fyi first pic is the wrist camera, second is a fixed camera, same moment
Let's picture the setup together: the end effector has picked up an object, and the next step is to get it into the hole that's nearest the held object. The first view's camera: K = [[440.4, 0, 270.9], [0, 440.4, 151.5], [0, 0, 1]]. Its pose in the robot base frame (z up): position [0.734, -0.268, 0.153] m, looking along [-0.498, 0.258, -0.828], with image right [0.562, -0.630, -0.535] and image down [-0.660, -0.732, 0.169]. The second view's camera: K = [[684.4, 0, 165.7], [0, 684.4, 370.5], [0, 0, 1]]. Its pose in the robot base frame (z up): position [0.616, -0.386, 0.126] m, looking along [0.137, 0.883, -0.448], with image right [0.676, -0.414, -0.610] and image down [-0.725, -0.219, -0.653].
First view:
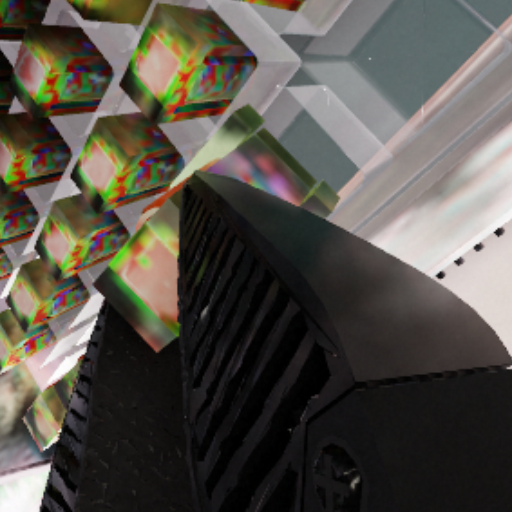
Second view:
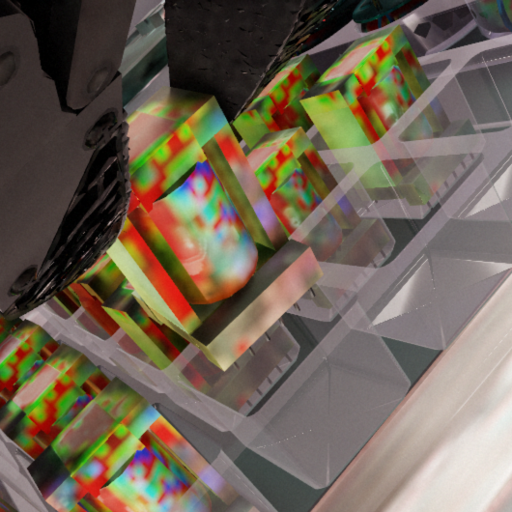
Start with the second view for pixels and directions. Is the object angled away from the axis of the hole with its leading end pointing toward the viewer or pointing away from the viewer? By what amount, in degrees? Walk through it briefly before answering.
If it were straight, the object would be seen about 63° from end-on
It's seen about 51° from end-on
Its rear end leans 63 - 51 = 12° toward the viewer, so its leading end points away from the viewer
Answer: 12° away

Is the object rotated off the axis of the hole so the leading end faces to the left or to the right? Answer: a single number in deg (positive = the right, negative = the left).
-5

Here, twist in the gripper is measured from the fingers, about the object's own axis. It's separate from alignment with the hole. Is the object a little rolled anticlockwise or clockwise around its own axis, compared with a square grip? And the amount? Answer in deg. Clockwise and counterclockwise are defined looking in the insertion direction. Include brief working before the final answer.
Across its leading end, its midline runs from (201, 345) to (275, 275)
Square in the fingers, that would run from (204, 347) to (272, 274)
So it's rolled about 5° clockwise
Answer: 5° clockwise

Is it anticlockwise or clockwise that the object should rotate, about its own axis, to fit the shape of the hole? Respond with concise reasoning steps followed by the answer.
Across its leading end, its midline runs from (201, 345) to (275, 275)
Matched to the hole, that would run from (203, 347) to (272, 274)
So it's rolled about 4° clockwise
Answer: anticlockwise
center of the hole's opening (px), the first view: (282, 171)
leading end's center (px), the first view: (264, 178)
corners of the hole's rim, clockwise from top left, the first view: (278, 79), (369, 179), (286, 257), (212, 165)
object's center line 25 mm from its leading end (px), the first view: (226, 217)
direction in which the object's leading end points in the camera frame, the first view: [0.36, -0.33, 0.87]
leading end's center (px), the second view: (238, 310)
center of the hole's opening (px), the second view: (260, 340)
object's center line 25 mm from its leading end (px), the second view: (192, 238)
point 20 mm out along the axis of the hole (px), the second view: (215, 284)
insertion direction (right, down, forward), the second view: [0.61, 0.65, 0.45]
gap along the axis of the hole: 10.6 mm
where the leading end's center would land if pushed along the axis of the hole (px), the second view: (261, 338)
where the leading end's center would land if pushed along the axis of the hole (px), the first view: (283, 171)

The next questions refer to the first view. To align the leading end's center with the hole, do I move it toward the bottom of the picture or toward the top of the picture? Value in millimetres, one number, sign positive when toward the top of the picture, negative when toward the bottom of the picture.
-0.1
